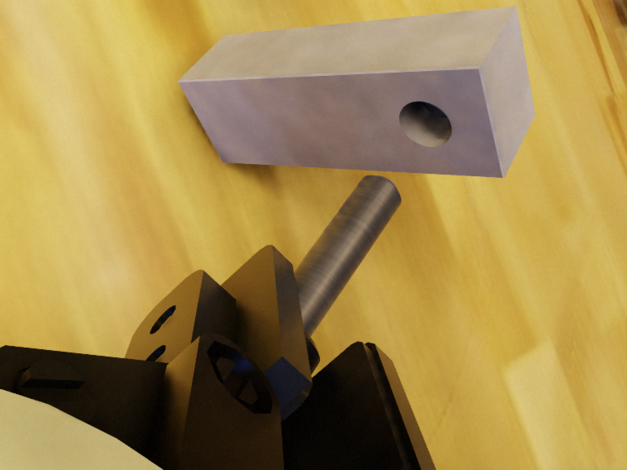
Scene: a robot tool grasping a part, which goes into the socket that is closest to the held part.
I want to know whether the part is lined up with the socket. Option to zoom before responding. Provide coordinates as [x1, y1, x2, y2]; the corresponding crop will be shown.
[240, 20, 570, 350]
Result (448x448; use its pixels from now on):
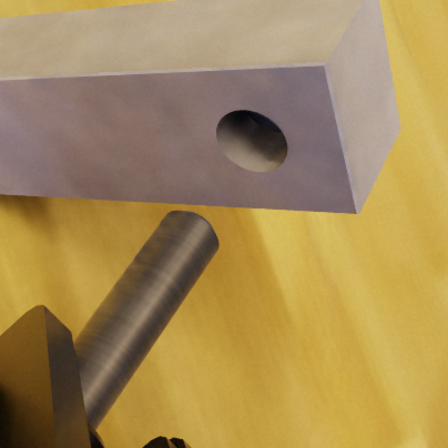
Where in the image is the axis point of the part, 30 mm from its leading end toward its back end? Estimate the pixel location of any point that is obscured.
(95, 368)
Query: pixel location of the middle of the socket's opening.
(251, 141)
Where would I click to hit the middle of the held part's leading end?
(195, 227)
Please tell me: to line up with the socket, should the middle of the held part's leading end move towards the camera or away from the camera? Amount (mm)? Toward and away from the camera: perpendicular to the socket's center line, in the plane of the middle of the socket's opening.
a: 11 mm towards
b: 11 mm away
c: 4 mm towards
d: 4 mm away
c
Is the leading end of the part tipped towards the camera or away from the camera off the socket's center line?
Towards
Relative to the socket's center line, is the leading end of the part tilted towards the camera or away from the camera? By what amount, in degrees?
Towards, 5°
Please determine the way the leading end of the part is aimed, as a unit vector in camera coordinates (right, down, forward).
[0.53, -0.71, 0.46]
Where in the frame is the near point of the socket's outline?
(266, 117)
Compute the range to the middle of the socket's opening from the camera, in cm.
15.2 cm
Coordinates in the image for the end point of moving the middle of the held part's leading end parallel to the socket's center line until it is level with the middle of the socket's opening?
(241, 154)
